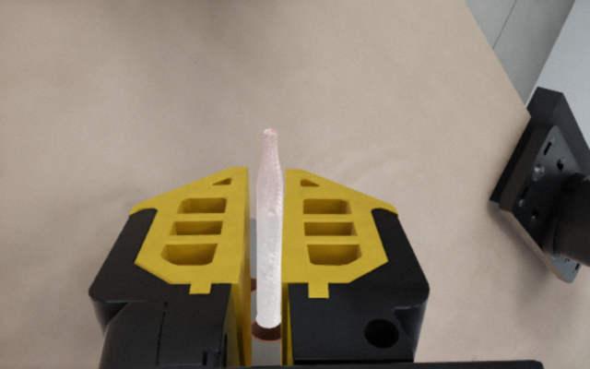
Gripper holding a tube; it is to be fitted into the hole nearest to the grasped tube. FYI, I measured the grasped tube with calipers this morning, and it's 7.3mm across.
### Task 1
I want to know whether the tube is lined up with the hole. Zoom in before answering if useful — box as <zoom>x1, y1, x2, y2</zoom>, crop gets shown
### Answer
<zoom>190, 180, 370, 360</zoom>
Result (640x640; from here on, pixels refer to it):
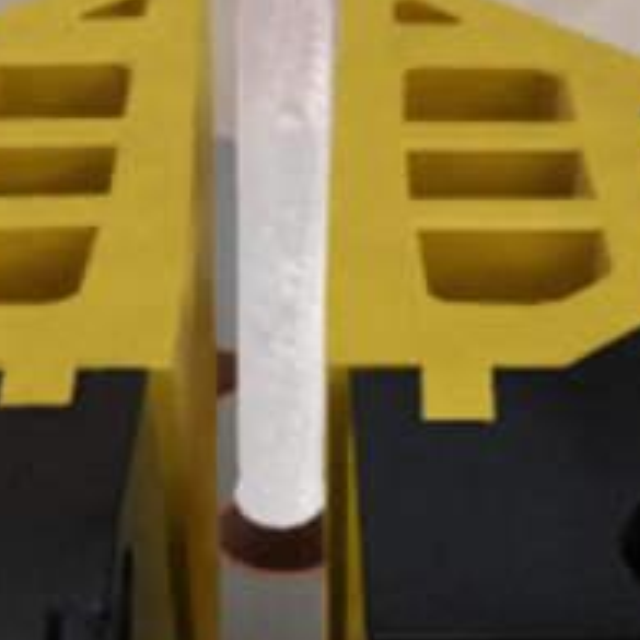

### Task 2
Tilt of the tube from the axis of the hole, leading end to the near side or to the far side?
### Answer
far side

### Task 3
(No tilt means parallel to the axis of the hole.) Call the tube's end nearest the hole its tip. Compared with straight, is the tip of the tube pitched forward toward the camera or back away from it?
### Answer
The tip is pitched back away from the camera.

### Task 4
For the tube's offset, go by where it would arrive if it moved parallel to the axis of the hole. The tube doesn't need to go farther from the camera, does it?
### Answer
Yes, it does.

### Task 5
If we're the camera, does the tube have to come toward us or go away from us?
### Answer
away from us
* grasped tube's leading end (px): (280, 495)
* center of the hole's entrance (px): (278, 534)
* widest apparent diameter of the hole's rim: 131 px
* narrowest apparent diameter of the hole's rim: 73 px
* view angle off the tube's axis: 46°
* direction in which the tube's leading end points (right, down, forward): [-0.03, 0.84, 0.54]
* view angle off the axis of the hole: 57°
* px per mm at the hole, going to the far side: 6.7
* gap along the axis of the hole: 0.0051 m
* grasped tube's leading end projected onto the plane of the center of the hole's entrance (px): (275, 548)
